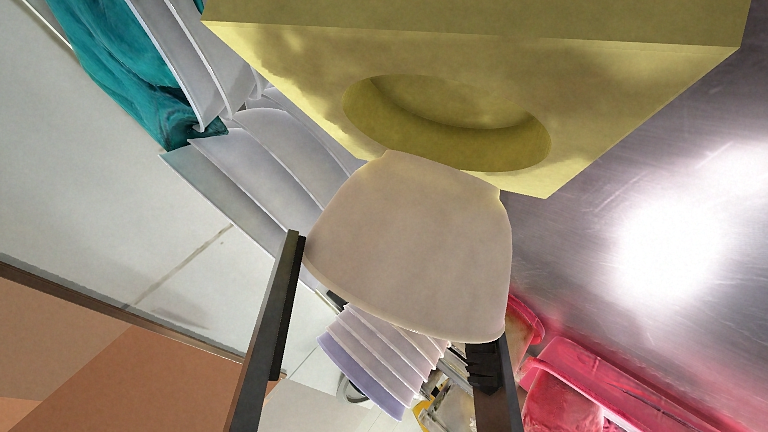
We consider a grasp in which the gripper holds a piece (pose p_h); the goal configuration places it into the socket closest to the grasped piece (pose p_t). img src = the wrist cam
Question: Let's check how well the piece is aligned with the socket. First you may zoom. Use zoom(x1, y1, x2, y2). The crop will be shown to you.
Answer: zoom(240, 0, 670, 430)
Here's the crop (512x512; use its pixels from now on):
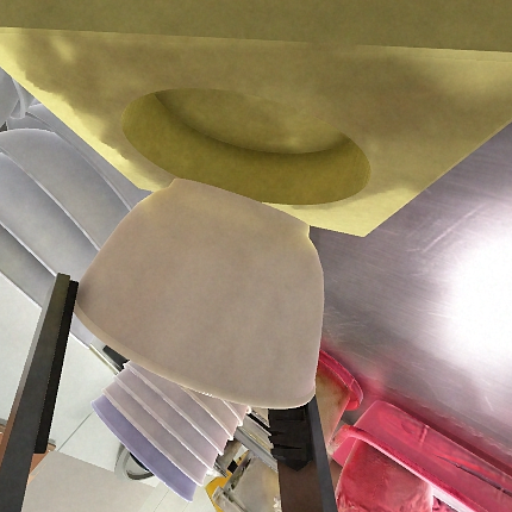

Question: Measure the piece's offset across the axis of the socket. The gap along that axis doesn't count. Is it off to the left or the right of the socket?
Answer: right

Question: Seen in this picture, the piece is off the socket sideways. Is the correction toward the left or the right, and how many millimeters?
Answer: Toward the left, 5.1 mm

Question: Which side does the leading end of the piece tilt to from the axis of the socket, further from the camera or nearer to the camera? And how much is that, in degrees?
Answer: nearer, 10 degrees

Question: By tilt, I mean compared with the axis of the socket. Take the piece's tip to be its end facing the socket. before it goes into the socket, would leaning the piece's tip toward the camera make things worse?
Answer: yes

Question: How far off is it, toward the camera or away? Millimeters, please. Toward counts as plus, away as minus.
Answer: -8.8 mm

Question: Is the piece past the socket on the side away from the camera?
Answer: Yes

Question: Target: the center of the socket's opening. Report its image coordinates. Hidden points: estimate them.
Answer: (235, 162)

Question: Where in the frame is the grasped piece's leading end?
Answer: (239, 203)

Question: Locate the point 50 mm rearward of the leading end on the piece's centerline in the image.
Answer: (190, 329)

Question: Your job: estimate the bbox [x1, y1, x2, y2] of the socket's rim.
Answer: [121, 88, 371, 204]

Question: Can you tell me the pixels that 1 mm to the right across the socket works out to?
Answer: 3.0

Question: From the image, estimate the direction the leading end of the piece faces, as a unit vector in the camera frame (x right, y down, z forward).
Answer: [0.34, -0.93, -0.12]

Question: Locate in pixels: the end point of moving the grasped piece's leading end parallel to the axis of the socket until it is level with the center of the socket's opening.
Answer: (247, 175)

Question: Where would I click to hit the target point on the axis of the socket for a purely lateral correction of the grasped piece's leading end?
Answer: (226, 193)
